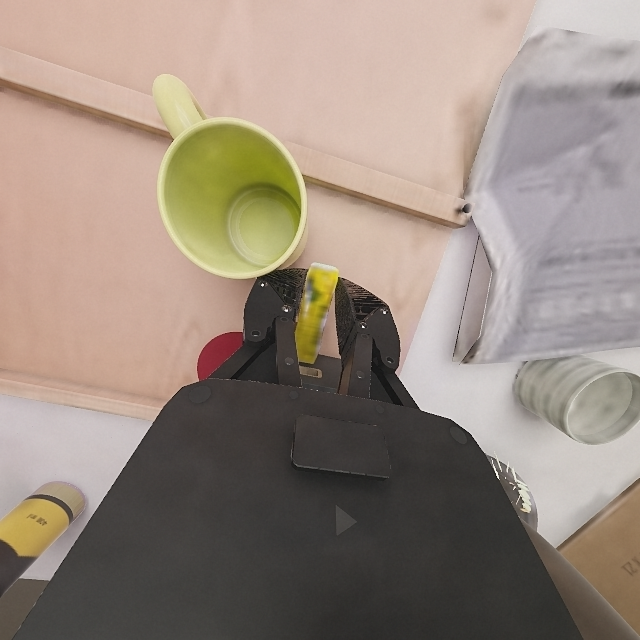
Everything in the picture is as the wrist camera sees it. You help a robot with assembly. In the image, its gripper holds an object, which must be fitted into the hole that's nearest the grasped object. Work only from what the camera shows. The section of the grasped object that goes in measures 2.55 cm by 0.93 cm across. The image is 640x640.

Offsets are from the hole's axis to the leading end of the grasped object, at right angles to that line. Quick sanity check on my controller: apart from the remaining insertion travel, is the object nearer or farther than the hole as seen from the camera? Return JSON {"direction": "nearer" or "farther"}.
{"direction": "farther"}
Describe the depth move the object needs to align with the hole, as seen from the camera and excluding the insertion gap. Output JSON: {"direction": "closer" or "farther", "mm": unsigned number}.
{"direction": "closer", "mm": 14}
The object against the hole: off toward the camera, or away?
away
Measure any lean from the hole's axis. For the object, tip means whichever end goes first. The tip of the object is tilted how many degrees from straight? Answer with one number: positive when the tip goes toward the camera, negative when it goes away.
-15.2°
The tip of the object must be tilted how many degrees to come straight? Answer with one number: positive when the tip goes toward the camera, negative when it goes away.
+15.2°
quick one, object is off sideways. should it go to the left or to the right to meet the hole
to the right
